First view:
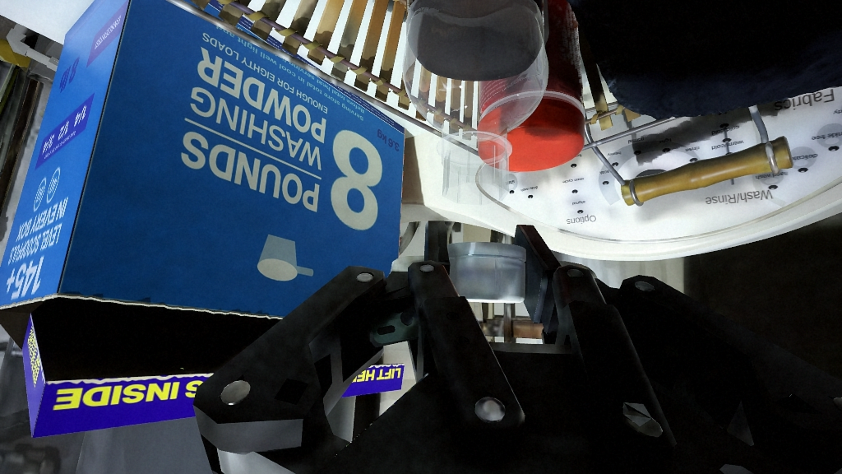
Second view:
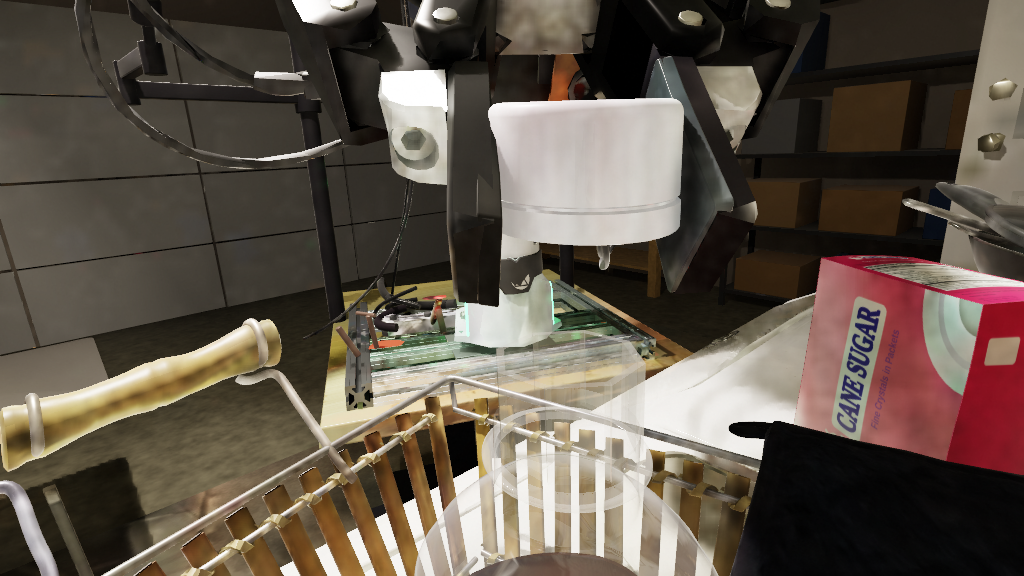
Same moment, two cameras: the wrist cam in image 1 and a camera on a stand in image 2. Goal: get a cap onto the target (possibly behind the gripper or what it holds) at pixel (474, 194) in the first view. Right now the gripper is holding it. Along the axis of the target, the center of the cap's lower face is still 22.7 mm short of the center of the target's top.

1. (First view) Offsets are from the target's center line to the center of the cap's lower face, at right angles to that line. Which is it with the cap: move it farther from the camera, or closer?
Move it farther from the camera, 2.7 mm.

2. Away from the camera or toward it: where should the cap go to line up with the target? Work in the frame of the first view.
Away from it

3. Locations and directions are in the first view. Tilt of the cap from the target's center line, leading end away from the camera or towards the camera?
towards
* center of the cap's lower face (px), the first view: [483, 248]
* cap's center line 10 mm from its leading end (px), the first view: [483, 275]
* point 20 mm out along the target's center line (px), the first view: [473, 243]
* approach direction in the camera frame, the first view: [0.06, -0.97, 0.26]
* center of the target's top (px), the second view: [566, 355]
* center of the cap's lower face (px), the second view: [581, 222]
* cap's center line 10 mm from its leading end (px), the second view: [582, 162]
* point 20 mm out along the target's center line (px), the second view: [564, 242]
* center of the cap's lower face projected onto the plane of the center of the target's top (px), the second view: [582, 347]
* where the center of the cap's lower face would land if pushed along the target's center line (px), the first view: [484, 191]

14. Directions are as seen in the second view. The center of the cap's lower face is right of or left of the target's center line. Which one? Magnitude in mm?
2.8 mm right
